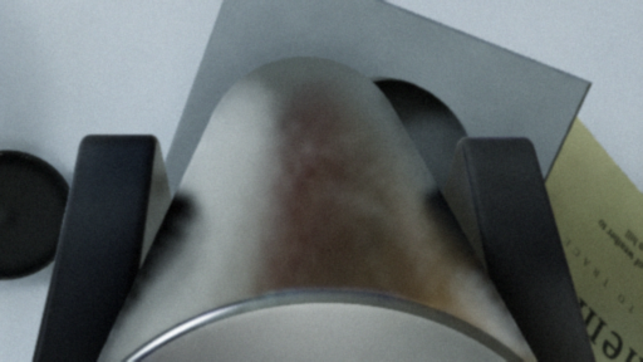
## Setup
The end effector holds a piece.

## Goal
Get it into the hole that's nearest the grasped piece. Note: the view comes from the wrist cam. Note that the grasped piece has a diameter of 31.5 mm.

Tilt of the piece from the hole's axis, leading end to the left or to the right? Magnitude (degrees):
15° left
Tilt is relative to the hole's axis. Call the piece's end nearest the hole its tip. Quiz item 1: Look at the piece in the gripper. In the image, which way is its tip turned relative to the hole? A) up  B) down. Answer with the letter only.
A
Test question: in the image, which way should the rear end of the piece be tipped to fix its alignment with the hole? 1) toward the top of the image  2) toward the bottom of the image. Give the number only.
1
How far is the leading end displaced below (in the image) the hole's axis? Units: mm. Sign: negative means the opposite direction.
-4.2
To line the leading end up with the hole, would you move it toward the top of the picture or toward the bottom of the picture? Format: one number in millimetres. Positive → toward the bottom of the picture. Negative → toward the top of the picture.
4.2
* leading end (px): [304, 157]
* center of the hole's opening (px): [374, 178]
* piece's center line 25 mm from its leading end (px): [307, 214]
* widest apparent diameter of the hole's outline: 202 px
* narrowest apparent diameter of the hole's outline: 197 px
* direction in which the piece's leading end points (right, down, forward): [-0.03, -0.31, 0.95]
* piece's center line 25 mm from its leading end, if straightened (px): [252, 171]
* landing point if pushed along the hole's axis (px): [321, 152]
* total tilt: 20°
